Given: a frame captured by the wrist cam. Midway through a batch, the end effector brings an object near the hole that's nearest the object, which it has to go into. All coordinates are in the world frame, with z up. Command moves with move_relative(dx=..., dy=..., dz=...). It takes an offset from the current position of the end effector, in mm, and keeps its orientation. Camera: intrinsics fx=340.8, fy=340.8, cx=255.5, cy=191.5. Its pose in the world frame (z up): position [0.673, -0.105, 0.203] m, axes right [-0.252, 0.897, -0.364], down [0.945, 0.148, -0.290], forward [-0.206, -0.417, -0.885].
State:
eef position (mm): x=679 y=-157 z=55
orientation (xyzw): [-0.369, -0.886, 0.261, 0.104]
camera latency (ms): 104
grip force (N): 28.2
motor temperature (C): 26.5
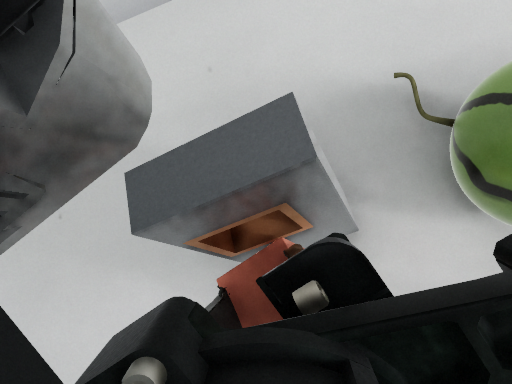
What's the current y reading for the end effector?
-157
